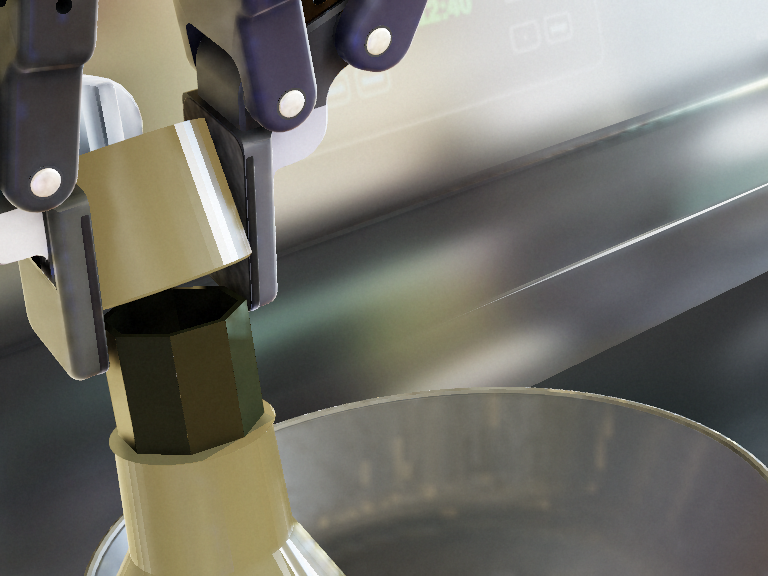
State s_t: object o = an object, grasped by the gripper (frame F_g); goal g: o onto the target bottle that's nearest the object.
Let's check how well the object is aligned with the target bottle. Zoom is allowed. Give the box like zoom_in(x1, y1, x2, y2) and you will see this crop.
zoom_in(20, 130, 290, 400)
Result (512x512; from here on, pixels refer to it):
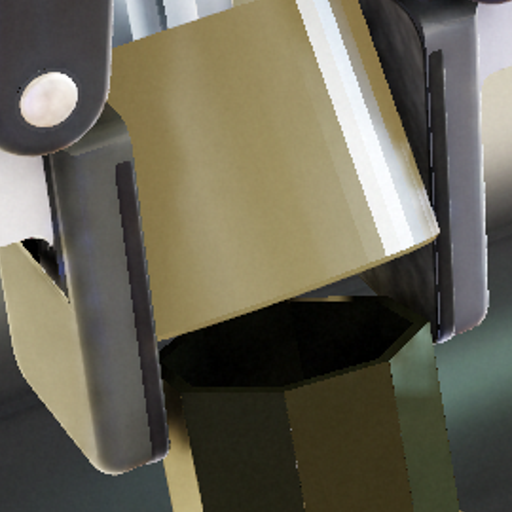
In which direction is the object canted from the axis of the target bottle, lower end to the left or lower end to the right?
Right
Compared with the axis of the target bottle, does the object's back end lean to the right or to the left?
Left
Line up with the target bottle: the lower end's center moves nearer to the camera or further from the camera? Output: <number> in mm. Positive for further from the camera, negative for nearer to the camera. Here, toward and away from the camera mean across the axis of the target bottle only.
-0.8
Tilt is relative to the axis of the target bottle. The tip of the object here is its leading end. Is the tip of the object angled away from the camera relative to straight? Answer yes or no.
no
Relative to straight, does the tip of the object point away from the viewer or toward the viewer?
toward
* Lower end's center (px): [279, 293]
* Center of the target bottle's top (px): [287, 342]
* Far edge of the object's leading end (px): [284, 282]
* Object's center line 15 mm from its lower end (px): [224, 140]
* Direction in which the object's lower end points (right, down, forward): [0.32, 0.94, 0.10]
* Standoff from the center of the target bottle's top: 4.6 mm
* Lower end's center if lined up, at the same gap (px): [279, 295]
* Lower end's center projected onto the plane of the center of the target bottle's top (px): [287, 339]
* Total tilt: 18°
